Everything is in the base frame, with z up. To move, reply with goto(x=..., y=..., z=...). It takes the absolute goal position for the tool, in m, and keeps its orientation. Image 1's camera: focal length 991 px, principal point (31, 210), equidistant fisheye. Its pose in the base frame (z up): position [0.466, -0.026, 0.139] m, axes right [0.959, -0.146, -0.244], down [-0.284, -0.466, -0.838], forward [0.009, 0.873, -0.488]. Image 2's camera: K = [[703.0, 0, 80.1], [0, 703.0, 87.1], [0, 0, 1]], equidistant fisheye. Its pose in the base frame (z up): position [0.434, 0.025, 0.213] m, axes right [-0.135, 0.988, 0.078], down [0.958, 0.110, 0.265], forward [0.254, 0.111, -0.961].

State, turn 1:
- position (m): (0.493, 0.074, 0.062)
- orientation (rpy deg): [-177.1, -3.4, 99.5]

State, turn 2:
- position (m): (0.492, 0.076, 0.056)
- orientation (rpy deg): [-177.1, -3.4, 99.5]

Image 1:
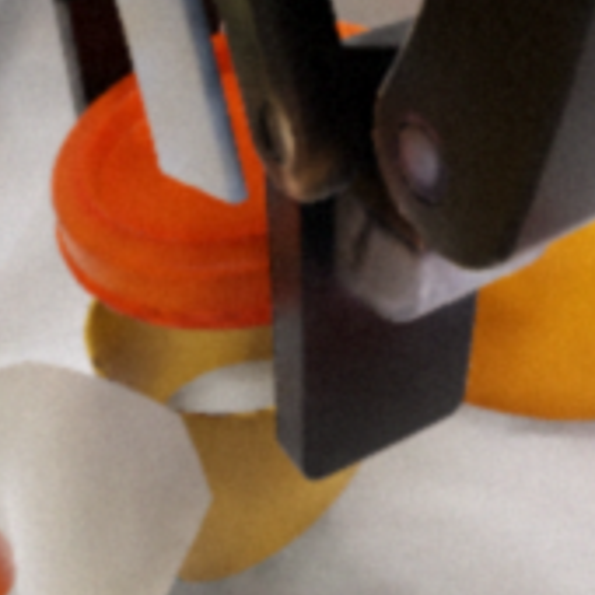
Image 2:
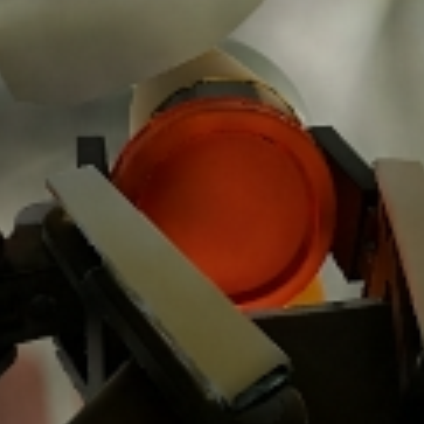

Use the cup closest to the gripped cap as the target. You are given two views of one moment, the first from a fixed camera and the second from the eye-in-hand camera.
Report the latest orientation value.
[-177.1, -3.4, 99.5]

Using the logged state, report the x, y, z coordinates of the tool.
(0.492, 0.076, 0.056)

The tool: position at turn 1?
(0.493, 0.074, 0.062)

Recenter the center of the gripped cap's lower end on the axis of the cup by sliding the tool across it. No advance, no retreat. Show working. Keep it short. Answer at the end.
Now at (0.492, 0.076, 0.056)
Move by (-0.004, 0.006, 0.000)
x: 0.492 - 0.004 = 0.488
y: 0.076 + 0.006 = 0.082
z: 0.056 + 0.000 = 0.056
=> goto(x=0.488, y=0.082, z=0.056)
